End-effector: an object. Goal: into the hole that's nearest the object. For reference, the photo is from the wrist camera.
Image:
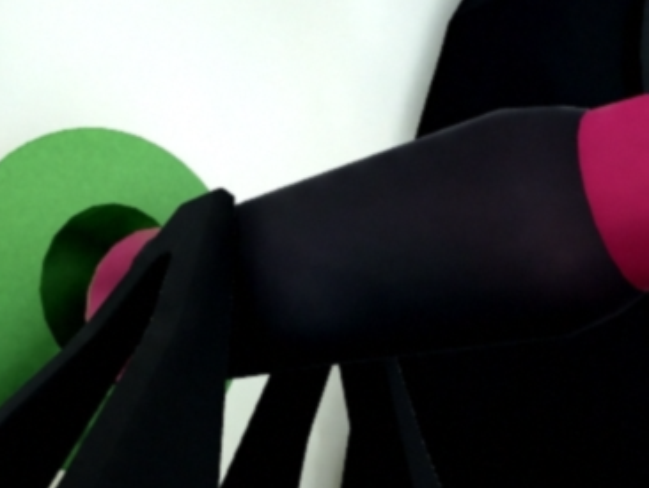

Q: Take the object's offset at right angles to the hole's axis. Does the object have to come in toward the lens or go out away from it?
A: in
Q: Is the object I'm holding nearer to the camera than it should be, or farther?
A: It's farther than it should be.
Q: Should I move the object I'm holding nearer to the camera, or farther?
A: I should move it nearer.
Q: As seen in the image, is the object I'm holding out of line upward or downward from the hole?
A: downward
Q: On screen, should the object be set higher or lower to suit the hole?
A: higher
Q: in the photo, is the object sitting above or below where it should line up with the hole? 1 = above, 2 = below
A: 2
